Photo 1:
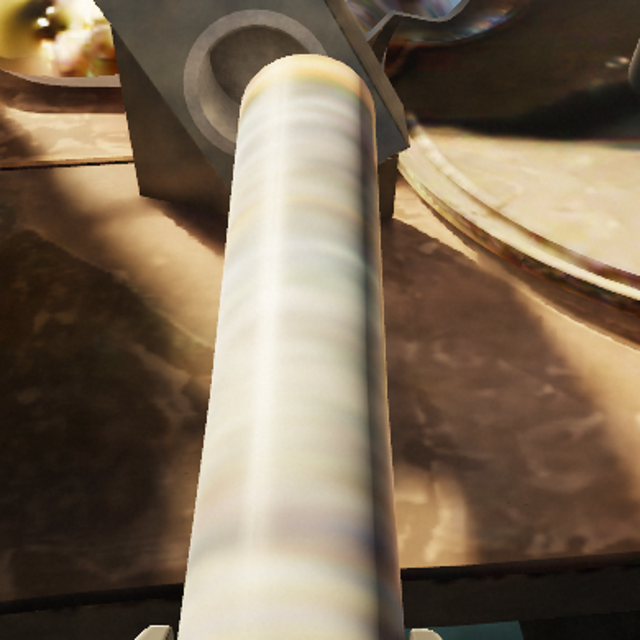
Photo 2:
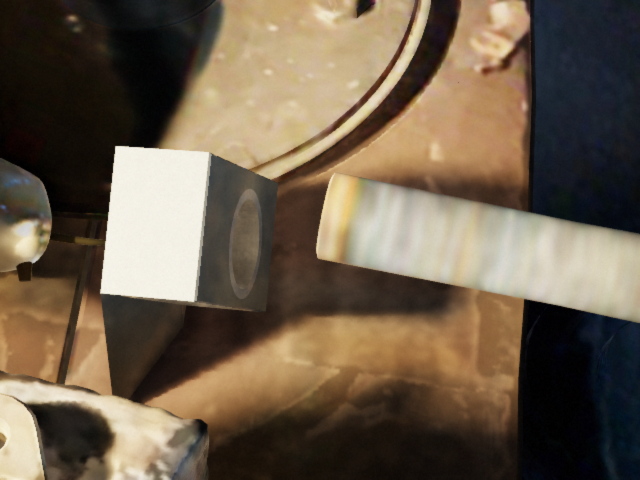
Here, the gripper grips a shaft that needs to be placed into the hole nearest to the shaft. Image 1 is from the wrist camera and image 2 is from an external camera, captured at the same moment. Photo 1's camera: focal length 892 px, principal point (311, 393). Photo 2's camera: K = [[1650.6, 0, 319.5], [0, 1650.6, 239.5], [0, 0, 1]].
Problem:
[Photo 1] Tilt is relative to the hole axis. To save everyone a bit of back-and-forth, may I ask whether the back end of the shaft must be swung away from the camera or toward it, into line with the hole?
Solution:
Toward
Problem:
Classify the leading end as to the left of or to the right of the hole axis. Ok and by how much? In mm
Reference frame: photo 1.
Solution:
11.3 mm right
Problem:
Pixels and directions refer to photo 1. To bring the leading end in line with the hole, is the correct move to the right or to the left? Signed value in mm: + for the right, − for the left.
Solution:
-11.3
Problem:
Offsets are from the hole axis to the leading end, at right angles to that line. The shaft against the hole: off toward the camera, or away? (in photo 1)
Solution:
toward the camera
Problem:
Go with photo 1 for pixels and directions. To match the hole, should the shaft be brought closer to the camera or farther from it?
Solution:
Farther
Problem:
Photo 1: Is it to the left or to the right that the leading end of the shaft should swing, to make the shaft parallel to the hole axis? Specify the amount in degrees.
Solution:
2 degrees right
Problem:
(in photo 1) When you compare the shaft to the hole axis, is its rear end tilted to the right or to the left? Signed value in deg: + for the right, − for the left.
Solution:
2
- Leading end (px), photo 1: (307, 114)
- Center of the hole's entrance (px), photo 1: (259, 89)
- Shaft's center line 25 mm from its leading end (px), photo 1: (305, 187)
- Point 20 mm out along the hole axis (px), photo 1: (252, 120)
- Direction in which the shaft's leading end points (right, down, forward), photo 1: [0.01, -0.76, 0.65]
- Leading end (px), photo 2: (324, 214)
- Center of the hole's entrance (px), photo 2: (246, 243)
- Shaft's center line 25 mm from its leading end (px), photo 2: (401, 230)
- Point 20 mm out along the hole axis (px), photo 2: (306, 248)
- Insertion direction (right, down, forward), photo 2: [-0.97, -0.08, 0.25]
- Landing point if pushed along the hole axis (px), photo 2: (253, 209)
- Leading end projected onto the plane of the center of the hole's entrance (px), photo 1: (310, 78)
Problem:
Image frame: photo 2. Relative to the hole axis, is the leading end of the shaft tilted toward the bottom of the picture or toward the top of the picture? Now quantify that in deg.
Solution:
7 degrees up
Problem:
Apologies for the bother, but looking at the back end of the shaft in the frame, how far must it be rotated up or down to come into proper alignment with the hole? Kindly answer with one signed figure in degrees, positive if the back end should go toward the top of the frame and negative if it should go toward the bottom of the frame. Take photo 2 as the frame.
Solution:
+7°
